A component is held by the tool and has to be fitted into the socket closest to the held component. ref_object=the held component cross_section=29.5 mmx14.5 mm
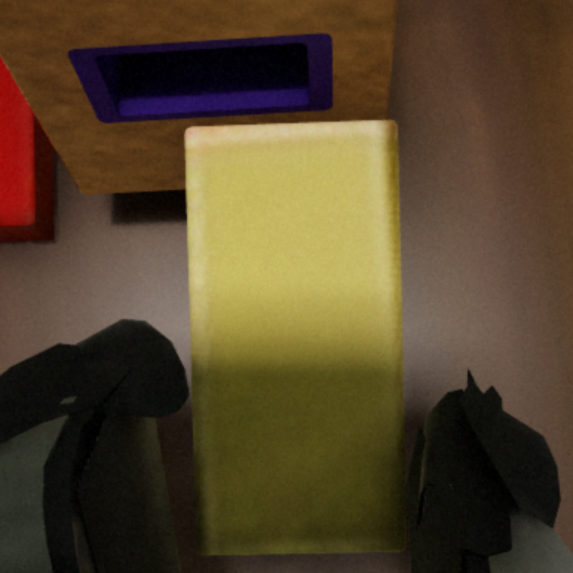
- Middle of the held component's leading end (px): (291, 135)
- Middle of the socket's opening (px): (207, 81)
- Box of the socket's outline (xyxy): [93, 42, 310, 116]
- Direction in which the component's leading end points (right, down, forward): [-0.03, -1.00, -0.02]
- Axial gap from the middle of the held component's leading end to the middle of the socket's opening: 10 mm
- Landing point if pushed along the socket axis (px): (289, 75)
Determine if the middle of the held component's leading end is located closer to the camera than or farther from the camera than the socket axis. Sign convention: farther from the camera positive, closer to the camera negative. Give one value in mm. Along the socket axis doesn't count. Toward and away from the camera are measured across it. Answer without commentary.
-1
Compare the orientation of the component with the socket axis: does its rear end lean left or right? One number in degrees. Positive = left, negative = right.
0
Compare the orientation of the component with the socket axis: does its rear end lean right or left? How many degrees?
0°
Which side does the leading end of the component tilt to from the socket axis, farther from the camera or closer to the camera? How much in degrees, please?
16° closer
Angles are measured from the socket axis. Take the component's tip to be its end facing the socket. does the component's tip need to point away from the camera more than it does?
yes
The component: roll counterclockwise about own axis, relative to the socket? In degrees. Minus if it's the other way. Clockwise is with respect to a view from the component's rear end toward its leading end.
-1
